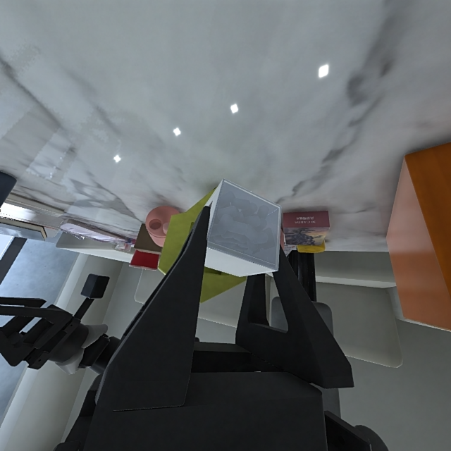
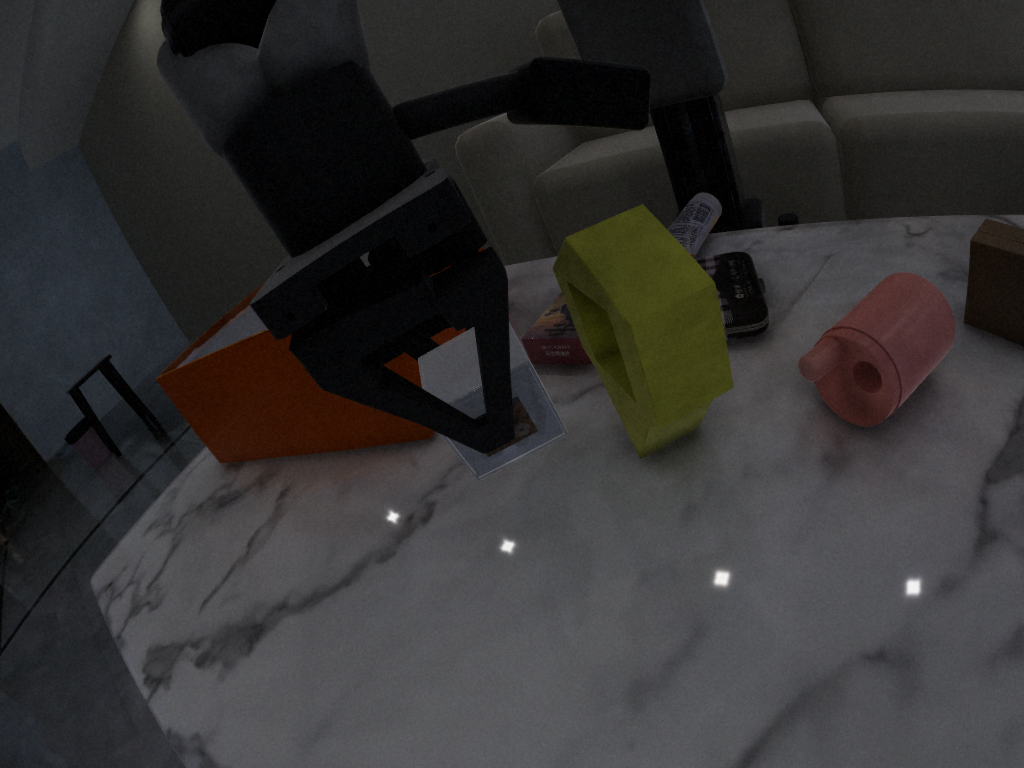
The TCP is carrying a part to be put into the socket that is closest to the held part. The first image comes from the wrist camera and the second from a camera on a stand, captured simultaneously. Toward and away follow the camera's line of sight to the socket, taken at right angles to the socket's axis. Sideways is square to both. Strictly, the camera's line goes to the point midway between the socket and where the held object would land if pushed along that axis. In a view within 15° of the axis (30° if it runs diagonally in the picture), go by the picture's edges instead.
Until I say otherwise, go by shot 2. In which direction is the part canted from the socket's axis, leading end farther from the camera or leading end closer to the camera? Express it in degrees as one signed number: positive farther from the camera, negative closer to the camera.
-4.9
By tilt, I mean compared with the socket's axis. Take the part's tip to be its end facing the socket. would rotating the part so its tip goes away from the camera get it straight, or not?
yes
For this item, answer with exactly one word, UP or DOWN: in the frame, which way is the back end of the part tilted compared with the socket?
DOWN
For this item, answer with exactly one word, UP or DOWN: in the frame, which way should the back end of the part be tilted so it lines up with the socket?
UP
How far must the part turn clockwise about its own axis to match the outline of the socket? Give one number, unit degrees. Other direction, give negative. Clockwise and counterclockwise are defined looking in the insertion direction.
-6.4
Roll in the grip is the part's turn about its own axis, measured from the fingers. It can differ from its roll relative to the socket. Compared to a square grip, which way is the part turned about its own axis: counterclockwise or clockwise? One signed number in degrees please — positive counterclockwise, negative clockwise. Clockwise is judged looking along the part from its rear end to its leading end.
-4.2
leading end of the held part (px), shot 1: x=220, y=242
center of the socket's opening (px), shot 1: x=209, y=248
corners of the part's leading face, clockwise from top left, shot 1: x=201, y=209, x=247, y=227, x=239, y=277, x=185, y=260
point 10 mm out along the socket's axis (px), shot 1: x=212, y=246
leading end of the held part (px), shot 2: x=535, y=371
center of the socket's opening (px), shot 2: x=600, y=339
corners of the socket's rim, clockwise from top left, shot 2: x=566, y=280, x=607, y=311, x=636, y=403, x=595, y=359
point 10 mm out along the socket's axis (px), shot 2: x=580, y=349
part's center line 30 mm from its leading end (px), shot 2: x=473, y=404
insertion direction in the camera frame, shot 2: [0.90, -0.44, 0.02]
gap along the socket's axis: 31 mm
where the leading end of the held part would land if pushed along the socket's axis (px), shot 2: x=600, y=339
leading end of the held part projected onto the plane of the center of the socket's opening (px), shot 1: x=209, y=248
